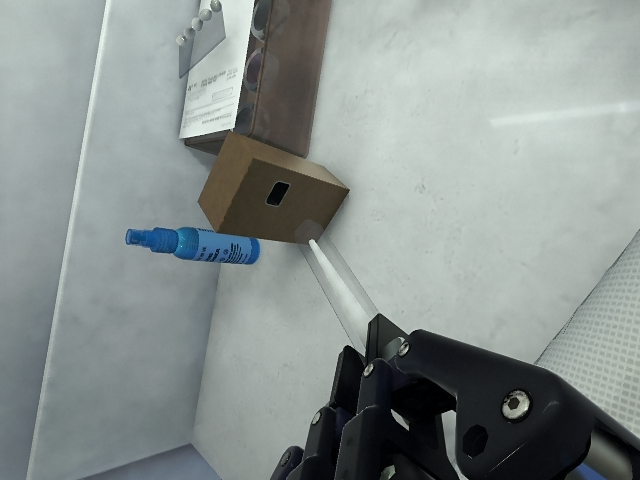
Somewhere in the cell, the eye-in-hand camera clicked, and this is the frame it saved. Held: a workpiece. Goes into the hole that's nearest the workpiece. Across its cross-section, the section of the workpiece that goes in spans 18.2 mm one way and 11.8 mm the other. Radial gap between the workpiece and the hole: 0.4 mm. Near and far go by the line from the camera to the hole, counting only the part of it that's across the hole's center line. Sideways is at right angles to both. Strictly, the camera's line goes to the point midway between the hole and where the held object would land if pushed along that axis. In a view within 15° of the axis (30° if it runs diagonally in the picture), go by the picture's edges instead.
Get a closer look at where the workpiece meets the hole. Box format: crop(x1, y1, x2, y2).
crop(240, 180, 380, 320)
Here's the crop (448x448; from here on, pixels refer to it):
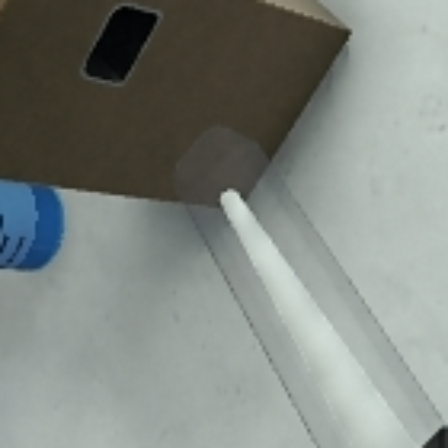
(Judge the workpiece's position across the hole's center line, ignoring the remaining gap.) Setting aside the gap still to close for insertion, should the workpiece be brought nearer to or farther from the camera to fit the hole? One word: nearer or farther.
nearer
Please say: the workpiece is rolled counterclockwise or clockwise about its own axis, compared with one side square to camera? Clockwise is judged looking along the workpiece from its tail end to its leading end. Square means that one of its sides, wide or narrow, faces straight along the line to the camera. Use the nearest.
Counterclockwise
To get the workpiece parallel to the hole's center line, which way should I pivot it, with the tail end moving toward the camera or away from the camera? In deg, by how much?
Away, 9°
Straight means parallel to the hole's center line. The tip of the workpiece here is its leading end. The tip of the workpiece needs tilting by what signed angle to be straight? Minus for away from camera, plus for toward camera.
+9°
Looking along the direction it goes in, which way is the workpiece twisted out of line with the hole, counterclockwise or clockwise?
It's twisted 10° clockwise out of line.
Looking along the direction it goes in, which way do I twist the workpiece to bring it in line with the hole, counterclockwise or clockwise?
Twist it 10° counterclockwise.
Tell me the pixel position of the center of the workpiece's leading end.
(206, 151)
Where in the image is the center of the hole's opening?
(120, 44)
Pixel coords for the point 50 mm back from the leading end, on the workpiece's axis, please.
(301, 306)
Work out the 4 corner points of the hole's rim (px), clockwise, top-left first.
(117, 2), (160, 15), (122, 84), (79, 74)
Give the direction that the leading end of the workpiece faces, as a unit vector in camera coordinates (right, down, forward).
[-0.38, -0.59, 0.71]
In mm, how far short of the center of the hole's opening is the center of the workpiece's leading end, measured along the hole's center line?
32 mm
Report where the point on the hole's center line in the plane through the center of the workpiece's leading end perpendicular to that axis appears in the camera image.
(191, 126)
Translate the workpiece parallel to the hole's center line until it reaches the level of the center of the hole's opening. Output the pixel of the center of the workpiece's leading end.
(136, 70)
